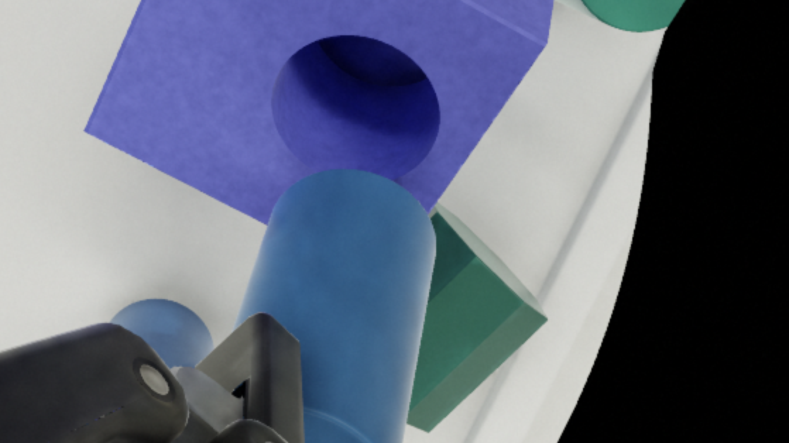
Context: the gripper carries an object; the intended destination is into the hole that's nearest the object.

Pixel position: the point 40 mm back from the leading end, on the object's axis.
(313, 390)
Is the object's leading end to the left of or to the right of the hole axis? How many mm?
Right, 6.2 mm
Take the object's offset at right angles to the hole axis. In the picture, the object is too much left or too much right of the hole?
Too much right
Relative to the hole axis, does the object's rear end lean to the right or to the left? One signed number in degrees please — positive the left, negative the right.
-1
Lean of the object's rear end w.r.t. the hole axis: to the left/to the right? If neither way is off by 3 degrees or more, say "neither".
neither
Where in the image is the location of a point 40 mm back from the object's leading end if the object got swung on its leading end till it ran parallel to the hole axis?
(307, 391)
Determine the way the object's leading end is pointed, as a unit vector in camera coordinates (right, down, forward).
[0.16, -0.65, 0.74]
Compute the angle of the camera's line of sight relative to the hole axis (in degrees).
33 degrees
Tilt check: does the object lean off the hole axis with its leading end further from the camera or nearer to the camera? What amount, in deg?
Further, 1 degree
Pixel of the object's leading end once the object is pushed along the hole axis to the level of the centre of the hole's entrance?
(371, 173)
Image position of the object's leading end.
(352, 238)
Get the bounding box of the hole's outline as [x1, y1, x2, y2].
[272, 35, 440, 184]
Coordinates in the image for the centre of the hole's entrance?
(354, 112)
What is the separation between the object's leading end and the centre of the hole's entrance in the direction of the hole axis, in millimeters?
20.4 mm
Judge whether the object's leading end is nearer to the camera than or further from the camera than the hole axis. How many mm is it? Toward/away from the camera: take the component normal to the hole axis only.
Further, 11.5 mm
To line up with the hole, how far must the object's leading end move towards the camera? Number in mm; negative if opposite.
11.5
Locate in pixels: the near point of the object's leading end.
(374, 170)
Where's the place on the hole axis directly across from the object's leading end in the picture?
(334, 175)
